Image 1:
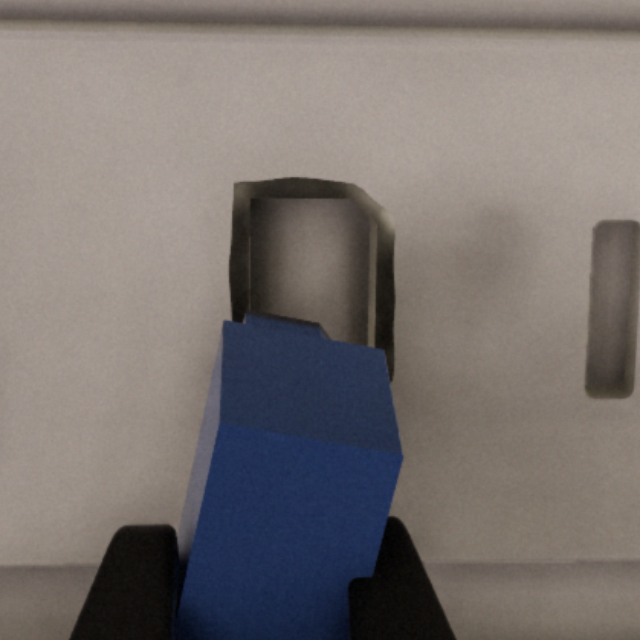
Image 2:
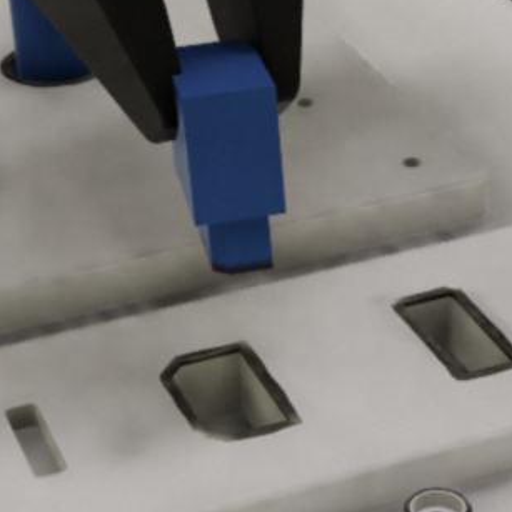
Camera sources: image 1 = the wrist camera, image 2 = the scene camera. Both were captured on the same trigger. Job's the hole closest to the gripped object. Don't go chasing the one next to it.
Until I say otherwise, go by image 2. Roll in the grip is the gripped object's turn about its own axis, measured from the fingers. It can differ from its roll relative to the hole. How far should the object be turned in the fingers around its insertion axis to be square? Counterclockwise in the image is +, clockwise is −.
12°

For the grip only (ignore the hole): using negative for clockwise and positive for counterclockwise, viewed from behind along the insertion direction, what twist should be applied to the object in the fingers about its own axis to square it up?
12°

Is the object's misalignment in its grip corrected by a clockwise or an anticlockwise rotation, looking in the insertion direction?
Anticlockwise

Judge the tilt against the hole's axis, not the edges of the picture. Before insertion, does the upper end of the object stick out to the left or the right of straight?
left

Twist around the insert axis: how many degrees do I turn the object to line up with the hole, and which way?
11°, counterclockwise

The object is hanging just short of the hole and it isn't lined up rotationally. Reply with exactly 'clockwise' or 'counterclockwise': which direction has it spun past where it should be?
clockwise

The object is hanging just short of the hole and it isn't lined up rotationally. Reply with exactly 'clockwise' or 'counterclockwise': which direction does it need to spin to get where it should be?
counterclockwise

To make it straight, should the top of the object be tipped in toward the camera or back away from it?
It should be tipped 6 degrees in toward the camera.

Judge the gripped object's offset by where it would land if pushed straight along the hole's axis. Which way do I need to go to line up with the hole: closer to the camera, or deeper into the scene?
Closer to the camera.

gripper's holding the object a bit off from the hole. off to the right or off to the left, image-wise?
to the right
